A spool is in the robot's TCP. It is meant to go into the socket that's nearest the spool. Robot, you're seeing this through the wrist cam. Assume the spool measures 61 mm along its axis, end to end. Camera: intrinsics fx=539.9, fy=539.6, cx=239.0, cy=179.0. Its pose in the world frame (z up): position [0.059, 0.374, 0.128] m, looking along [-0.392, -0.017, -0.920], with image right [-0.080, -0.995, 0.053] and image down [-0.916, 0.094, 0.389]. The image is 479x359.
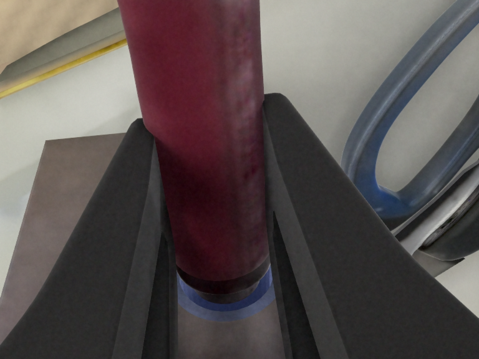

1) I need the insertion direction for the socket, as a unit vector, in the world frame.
[-0.94, 0.00, -0.34]

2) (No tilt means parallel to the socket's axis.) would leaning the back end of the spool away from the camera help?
no

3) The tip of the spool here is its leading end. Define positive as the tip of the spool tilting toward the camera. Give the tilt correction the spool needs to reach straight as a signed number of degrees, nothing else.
-3

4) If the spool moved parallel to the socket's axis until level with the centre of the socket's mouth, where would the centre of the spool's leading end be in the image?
(228, 295)

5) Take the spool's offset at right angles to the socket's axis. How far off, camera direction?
5 mm too close to the camera.

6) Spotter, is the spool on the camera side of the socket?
Yes

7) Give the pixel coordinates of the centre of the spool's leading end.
(225, 277)

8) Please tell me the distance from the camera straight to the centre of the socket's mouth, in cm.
10.1 cm

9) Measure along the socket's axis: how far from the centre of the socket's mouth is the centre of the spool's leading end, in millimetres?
5 mm

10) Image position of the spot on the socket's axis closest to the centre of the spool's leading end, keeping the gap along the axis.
(224, 252)

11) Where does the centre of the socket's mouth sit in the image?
(226, 270)

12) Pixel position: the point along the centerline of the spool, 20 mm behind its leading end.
(214, 187)

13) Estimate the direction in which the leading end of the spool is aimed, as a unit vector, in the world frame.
[-0.96, -0.01, -0.28]

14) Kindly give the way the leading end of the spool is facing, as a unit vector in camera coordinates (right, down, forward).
[0.07, 0.77, 0.63]

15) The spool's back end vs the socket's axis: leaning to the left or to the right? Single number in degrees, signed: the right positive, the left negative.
0

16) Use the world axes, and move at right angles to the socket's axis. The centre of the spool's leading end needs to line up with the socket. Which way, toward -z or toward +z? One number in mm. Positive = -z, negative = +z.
5
